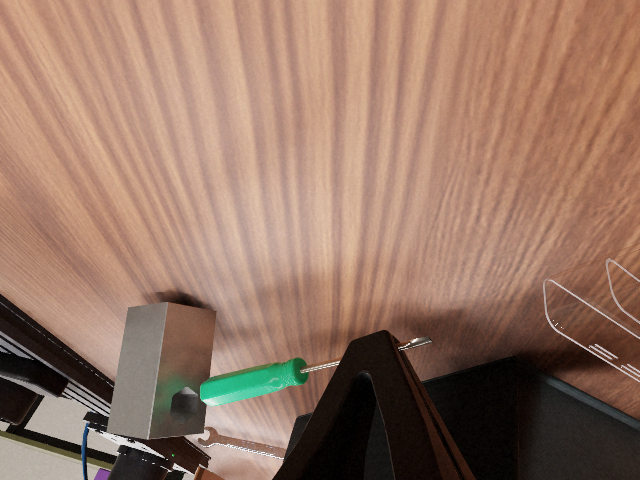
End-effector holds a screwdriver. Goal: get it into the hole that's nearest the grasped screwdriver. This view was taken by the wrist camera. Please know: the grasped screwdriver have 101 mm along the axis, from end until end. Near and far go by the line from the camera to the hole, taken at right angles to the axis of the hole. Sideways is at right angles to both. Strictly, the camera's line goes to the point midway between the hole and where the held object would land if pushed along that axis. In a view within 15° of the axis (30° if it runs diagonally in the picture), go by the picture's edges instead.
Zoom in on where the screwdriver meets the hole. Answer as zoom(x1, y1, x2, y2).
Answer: zoom(130, 310, 280, 460)
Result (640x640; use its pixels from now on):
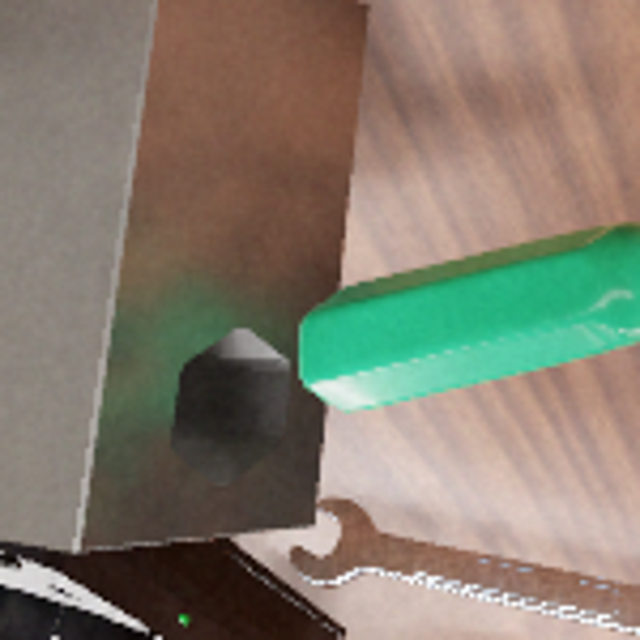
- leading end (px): (329, 353)
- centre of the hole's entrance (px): (232, 406)
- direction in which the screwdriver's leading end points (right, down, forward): [-0.79, 0.34, 0.51]
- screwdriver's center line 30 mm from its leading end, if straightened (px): (554, 366)
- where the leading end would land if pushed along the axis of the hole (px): (293, 351)
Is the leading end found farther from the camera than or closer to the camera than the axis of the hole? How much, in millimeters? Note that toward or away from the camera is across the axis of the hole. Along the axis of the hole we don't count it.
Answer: farther, 6 mm
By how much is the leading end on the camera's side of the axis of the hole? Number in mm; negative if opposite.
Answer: -6
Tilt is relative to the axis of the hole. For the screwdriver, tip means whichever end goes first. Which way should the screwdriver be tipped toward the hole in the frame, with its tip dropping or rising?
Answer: rising
